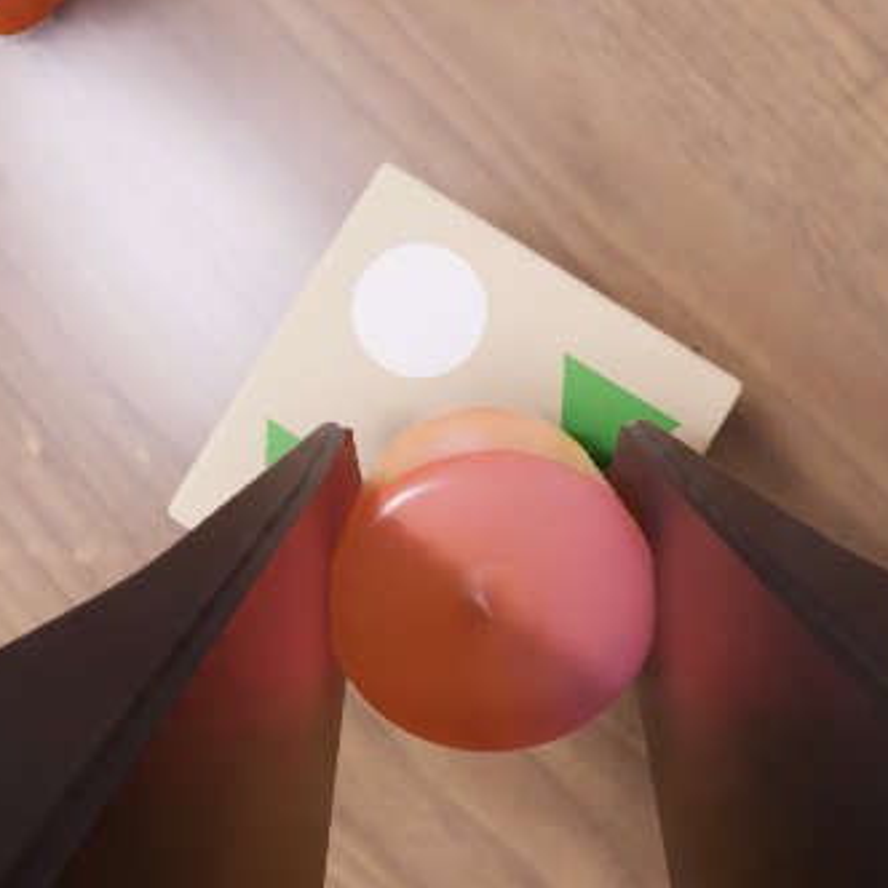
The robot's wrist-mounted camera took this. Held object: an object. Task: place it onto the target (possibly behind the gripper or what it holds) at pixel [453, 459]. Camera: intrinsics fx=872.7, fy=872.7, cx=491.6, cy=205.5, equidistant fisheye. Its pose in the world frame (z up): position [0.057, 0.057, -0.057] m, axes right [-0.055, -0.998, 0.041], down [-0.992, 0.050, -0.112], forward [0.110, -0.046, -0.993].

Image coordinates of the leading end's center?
(484, 530)
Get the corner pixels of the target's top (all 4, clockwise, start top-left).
(385, 154), (750, 384), (521, 729), (161, 514)
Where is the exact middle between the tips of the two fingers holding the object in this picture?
(473, 452)
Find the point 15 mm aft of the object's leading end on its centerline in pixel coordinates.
(489, 575)
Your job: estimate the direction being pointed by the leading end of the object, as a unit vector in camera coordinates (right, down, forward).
[-0.04, 0.09, 1.00]
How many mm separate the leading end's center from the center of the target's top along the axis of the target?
Hard to tell from nearly end-on: probably 0 to 7 mm. A look from the side would help.
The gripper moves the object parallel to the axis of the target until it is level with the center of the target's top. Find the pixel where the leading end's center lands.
(482, 519)
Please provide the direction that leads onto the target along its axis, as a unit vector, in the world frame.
[0.00, 0.00, -1.00]
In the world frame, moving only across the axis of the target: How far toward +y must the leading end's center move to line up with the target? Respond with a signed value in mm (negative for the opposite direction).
3
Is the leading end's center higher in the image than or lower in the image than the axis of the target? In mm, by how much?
Lower, 7 mm
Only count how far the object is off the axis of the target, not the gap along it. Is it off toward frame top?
No
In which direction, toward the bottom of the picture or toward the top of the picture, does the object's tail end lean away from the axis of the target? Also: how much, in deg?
Down, 1.3 degrees
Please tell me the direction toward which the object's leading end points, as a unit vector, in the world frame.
[0.02, 0.00, -1.00]
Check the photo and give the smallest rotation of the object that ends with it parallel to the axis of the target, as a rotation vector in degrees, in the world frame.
[0, 1, 0]
